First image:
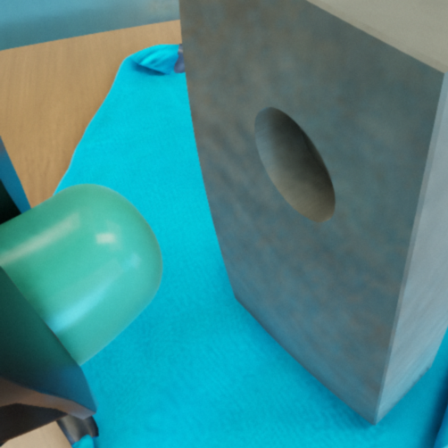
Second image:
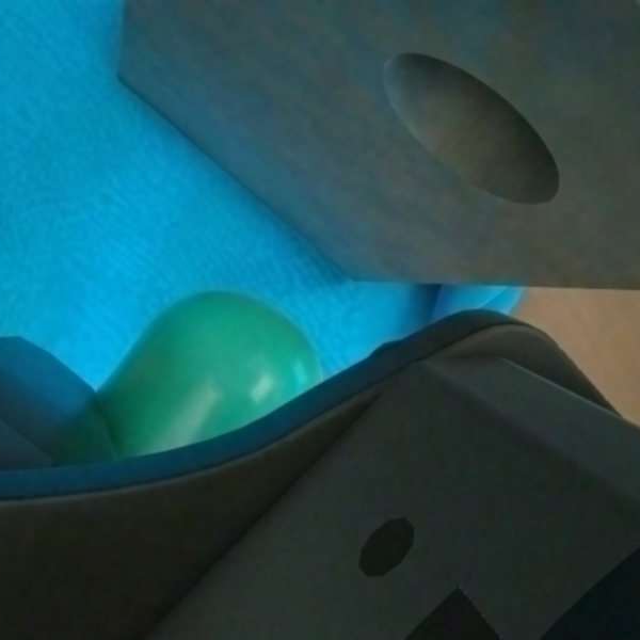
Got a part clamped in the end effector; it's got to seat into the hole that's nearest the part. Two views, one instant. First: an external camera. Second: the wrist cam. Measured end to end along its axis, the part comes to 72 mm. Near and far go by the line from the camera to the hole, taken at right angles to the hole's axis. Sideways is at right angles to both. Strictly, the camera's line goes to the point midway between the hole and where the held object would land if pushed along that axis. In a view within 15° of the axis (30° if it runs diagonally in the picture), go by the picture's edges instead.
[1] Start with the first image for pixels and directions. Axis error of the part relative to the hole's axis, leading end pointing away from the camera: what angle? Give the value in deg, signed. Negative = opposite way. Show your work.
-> Leading end at (152,230)
20 mm back along its center line: (52,276)
If it were straight, that would be at (50,281)
The difference has a component of 2.3 px away from the camera
At about 0.72 px/mm, that's 2.3 / 0.72 = 3.2 mm
Its tail end leans asin(3.2 / 20) = 9° that way, so its leading end points towards the camera
=> -9

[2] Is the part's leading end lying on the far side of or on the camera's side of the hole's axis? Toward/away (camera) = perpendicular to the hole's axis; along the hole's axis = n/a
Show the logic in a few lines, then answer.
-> The first image: leading end at (152,230), hole at (291,166)
The second image: leading end at (294,324), hole at (467,133)
Let g be the gap along the axis, d the offset away from the first image's camera, and s the offset downward in the first image
s ≈ -1.5 mm
In the first image it looks 26.2 mm out along the axis: 0.9 g + 0.44 d = 26.2
In the second image it looks -2.3 mm across the axis (right is positive): -0.82 d + 0.58 s = -2.3
Solving: g = 28.3 mm, d = 1.7 mm
=> far side
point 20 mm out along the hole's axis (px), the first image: (200,215)
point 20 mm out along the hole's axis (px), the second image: (357,277)
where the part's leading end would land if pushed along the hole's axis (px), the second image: (451,120)
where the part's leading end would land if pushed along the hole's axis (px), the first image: (283,161)
